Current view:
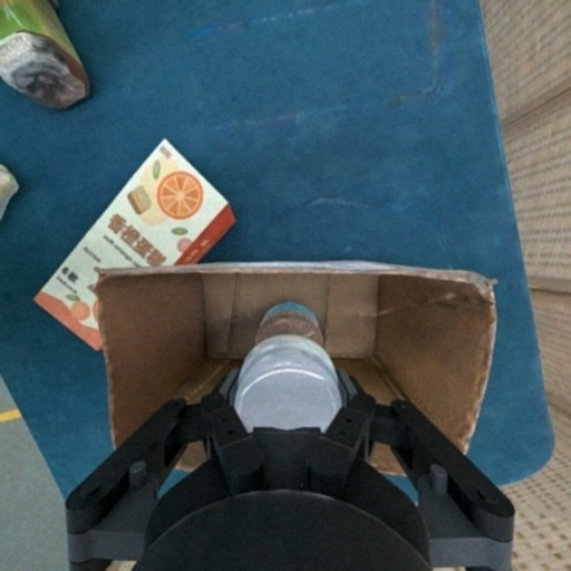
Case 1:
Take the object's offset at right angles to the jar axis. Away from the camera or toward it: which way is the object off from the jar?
away
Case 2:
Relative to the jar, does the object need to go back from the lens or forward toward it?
Forward toward the lens, 3 mm.
